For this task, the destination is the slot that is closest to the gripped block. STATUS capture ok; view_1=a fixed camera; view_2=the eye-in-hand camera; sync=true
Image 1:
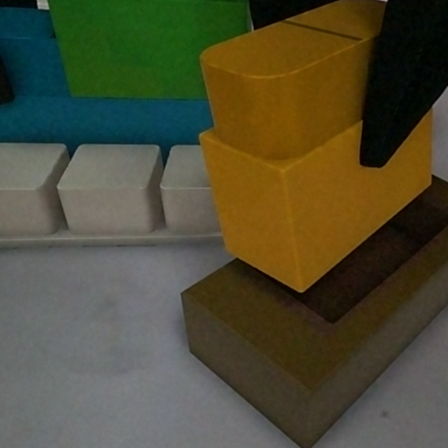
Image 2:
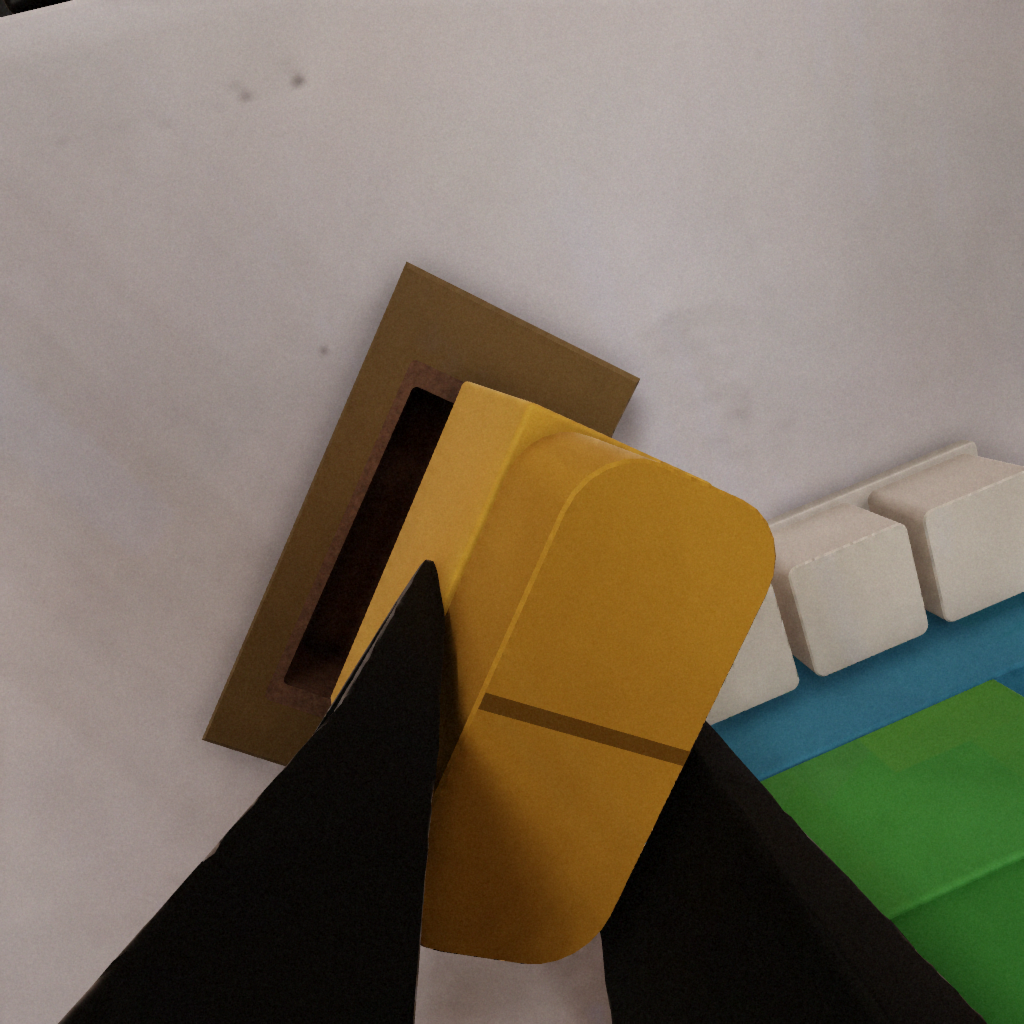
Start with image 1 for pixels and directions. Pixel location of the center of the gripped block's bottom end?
(337, 214)

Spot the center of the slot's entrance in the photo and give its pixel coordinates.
(363, 241)

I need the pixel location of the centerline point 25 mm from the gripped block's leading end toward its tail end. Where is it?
(330, 143)

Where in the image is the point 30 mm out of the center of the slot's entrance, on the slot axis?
(371, 163)

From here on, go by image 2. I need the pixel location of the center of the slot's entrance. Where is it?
(422, 569)

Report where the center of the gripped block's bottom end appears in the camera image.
(470, 570)

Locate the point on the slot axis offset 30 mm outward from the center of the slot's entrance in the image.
(428, 629)

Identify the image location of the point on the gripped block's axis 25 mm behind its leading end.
(508, 621)

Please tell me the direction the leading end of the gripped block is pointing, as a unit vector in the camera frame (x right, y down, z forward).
[-0.28, -0.23, 0.93]

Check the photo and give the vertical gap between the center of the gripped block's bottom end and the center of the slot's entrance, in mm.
10.8 mm

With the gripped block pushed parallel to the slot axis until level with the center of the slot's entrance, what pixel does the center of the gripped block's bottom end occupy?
(464, 553)

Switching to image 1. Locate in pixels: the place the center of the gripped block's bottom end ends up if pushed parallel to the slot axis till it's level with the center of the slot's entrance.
(335, 241)

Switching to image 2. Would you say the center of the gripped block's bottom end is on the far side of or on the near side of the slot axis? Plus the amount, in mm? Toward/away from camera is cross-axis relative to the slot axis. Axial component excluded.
near side, 1.5 mm

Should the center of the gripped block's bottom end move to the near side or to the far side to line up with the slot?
far side

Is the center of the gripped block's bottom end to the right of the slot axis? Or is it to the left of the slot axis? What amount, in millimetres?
right, 8.7 mm

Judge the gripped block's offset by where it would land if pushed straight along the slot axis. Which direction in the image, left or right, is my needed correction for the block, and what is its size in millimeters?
Left, 8.7 mm

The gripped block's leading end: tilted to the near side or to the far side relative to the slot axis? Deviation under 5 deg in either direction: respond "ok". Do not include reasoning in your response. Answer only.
ok

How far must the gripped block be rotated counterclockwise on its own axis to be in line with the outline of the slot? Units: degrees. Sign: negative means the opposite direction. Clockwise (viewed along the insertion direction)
-1

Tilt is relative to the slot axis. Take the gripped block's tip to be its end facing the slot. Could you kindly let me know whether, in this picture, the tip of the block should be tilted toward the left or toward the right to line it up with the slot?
The tip should be tilted toward the right.
